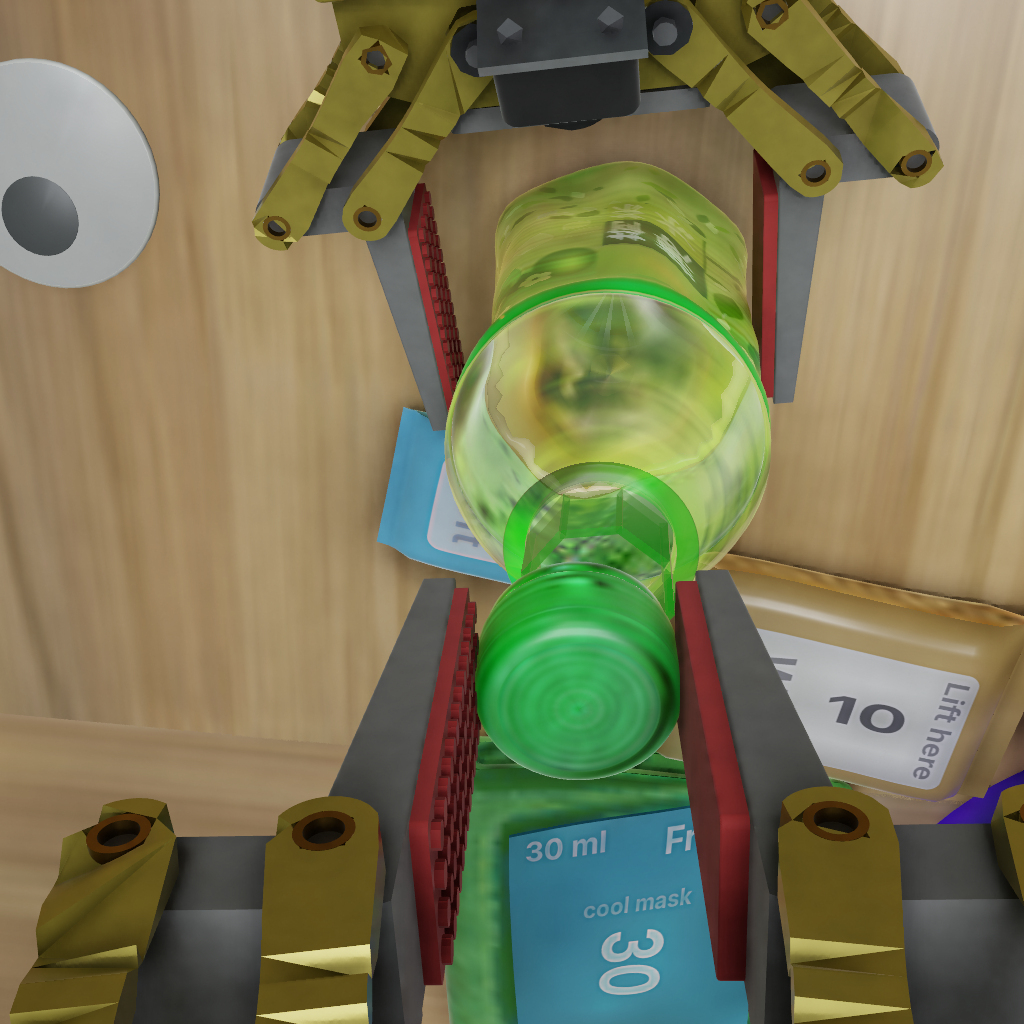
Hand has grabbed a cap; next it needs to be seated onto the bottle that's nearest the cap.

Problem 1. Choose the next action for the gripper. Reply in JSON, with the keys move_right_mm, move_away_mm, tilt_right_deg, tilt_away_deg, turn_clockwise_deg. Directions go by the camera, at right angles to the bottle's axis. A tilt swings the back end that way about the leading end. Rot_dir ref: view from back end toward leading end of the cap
{"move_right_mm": 2.8, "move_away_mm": -5.3, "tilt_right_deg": -4, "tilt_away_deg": -3, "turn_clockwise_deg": 0}
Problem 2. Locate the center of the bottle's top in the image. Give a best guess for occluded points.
[598, 594]
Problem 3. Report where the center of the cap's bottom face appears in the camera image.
[576, 638]
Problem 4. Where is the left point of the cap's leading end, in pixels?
[484, 634]
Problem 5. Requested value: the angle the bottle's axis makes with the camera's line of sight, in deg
30
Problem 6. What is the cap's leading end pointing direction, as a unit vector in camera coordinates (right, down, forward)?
[0.03, -0.49, 0.87]
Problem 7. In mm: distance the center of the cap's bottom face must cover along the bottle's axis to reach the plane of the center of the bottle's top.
5 mm
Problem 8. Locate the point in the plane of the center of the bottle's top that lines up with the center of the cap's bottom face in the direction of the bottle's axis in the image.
[578, 622]
